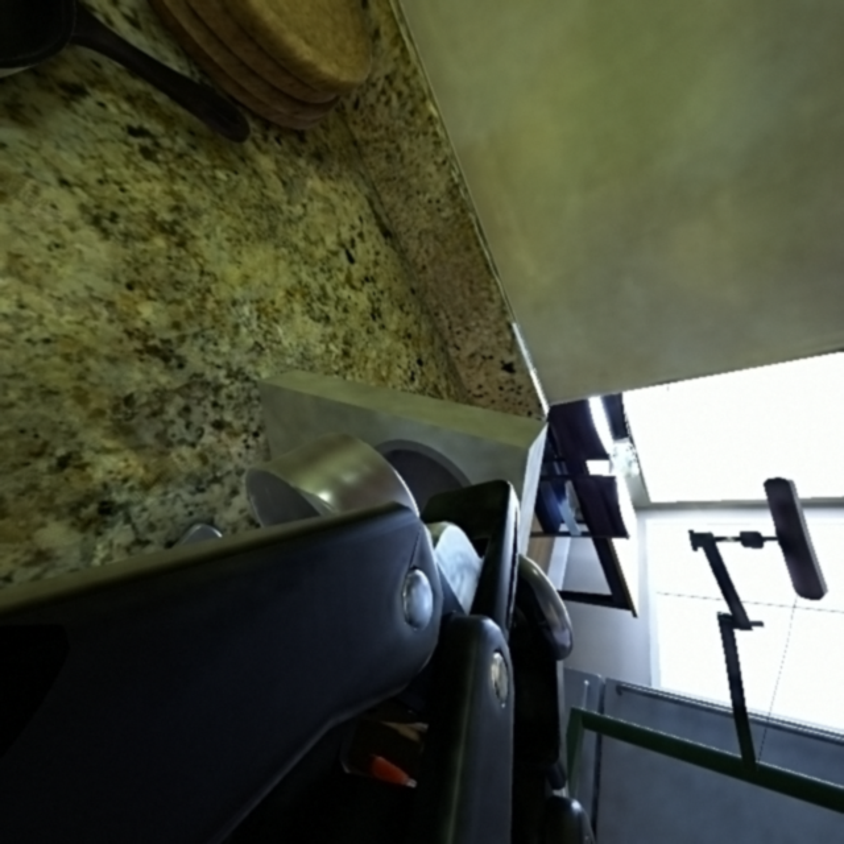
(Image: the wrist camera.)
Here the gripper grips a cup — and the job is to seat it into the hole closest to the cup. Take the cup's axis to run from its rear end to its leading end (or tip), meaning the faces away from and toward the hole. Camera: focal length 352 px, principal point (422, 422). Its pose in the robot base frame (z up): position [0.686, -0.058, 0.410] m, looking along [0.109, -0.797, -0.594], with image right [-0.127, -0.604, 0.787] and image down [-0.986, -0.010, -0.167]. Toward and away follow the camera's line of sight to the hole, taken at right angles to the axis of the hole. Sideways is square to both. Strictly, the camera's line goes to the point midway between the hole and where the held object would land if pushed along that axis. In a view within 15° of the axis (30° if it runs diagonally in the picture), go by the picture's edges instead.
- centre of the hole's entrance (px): (416, 508)
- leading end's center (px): (365, 494)
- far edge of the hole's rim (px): (385, 533)
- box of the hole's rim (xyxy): [366, 449, 476, 564]
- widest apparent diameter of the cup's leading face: 146 px
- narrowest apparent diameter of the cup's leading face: 70 px
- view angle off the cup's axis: 62 degrees
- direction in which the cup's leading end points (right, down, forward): [0.59, -0.45, 0.67]
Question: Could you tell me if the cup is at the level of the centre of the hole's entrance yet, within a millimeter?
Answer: no
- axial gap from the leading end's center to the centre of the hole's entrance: 0.0325 m
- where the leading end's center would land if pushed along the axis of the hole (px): (405, 463)
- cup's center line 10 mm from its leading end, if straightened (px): (350, 506)
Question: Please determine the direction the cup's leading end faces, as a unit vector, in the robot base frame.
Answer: [0.44, -0.89, 0.15]
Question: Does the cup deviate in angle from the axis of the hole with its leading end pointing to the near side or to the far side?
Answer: near side
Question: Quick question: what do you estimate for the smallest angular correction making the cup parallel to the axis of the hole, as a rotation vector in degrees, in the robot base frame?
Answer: [8, 3, -6]
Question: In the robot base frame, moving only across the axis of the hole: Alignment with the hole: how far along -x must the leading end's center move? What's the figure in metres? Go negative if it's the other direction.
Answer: 0.0252
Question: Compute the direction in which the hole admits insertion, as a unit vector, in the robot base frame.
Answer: [0.36, -0.93, 0.00]
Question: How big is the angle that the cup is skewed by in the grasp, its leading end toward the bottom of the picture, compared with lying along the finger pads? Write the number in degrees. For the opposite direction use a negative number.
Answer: 0
